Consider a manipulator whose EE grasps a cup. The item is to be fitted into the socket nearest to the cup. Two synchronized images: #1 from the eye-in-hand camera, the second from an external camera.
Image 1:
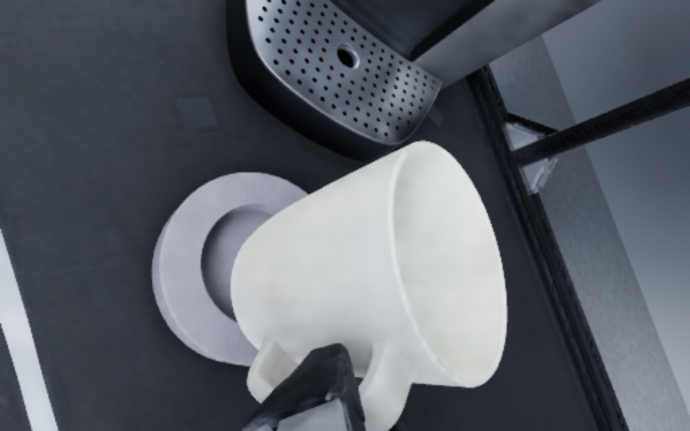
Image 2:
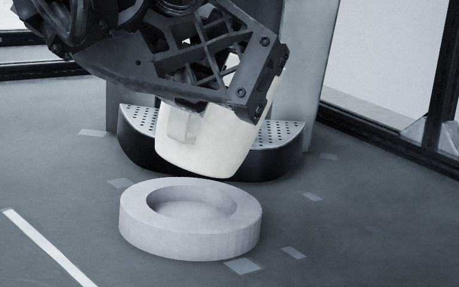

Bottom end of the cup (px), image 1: (284, 289)
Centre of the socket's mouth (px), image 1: (264, 263)
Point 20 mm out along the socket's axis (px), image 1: (279, 257)
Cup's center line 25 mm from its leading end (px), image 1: (323, 282)
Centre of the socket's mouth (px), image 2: (191, 202)
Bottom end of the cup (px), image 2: (193, 163)
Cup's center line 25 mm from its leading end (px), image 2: (204, 131)
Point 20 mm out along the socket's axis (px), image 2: (194, 178)
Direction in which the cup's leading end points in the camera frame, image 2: [-0.33, 0.92, 0.19]
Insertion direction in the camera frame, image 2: [-0.10, 0.94, 0.32]
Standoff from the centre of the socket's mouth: 39.4 mm
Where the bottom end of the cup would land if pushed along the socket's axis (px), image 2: (188, 212)
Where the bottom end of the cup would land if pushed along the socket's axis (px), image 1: (252, 296)
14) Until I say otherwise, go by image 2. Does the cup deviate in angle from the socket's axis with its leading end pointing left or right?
Left
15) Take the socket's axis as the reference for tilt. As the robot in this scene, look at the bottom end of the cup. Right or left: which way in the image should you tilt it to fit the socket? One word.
right
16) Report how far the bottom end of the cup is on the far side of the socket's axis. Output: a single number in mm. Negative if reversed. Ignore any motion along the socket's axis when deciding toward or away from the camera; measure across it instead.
-19.7
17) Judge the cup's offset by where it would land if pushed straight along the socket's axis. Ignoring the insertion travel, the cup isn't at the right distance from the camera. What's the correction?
Move it farther from the camera.
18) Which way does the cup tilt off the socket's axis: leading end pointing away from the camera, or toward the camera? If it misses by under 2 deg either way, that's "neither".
Toward
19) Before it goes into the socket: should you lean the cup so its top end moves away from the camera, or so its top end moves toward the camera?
toward
